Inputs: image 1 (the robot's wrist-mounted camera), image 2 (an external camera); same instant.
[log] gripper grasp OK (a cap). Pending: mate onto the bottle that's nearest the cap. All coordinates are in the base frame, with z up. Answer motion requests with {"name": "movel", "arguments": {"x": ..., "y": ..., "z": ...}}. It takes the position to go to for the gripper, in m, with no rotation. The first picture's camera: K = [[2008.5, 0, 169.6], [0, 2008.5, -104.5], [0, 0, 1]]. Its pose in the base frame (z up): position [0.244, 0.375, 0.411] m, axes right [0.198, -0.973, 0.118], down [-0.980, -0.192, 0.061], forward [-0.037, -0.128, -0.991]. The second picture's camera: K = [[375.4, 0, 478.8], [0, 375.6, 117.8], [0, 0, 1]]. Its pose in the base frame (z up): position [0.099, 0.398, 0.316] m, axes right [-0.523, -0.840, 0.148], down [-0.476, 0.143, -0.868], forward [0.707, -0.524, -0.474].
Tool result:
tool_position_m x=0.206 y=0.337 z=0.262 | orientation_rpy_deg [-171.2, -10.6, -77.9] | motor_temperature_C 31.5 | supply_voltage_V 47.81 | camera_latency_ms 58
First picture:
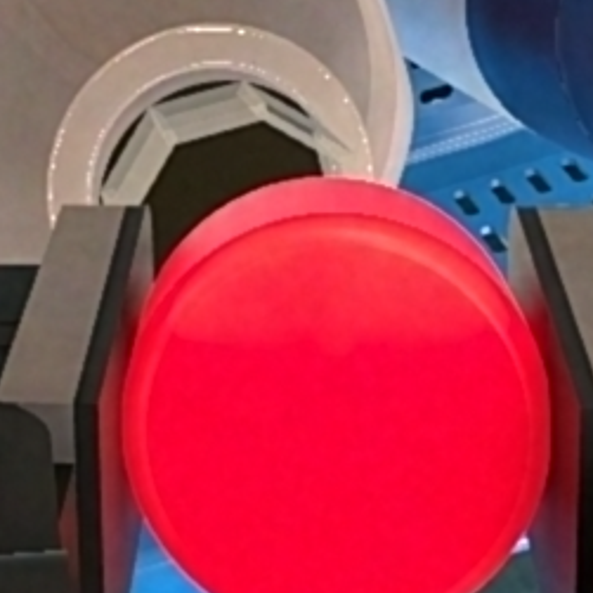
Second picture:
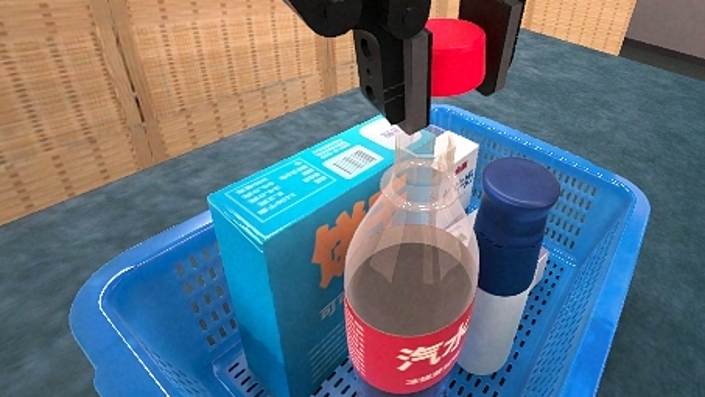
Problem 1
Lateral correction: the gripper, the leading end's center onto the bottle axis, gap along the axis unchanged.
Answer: {"name": "movel", "arguments": {"x": 0.209, "y": 0.340, "z": 0.262}}
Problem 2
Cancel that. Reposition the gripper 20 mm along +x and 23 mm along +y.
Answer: {"name": "movel", "arguments": {"x": 0.226, "y": 0.360, "z": 0.262}}
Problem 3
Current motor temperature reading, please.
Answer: 31.5 C
